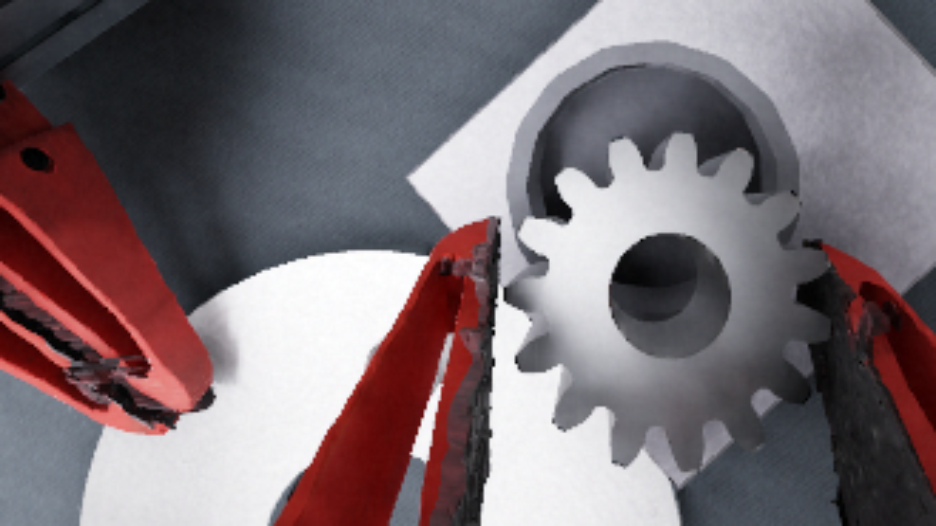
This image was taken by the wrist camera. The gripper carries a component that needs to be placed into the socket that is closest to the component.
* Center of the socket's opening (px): (651, 187)
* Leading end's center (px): (651, 274)
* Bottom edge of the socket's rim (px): (651, 314)
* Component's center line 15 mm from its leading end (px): (661, 285)
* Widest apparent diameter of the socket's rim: 252 px
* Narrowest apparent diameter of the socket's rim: 248 px
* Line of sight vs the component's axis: 7°

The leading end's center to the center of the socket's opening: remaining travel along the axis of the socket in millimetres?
Hard to tell when looking along the axis: about 4 to 17 mm. A look from the side would settle it.
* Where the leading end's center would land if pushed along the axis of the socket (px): (650, 263)
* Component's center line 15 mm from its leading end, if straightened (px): (653, 302)
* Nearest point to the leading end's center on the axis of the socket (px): (652, 193)

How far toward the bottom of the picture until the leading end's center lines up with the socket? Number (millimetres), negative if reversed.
-13.4

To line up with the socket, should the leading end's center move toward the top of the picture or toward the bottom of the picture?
Up

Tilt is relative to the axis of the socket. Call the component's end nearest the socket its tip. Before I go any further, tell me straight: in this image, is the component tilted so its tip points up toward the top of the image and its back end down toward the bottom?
No

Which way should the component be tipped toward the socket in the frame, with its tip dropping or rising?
rising

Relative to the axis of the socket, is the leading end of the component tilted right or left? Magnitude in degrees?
4° left
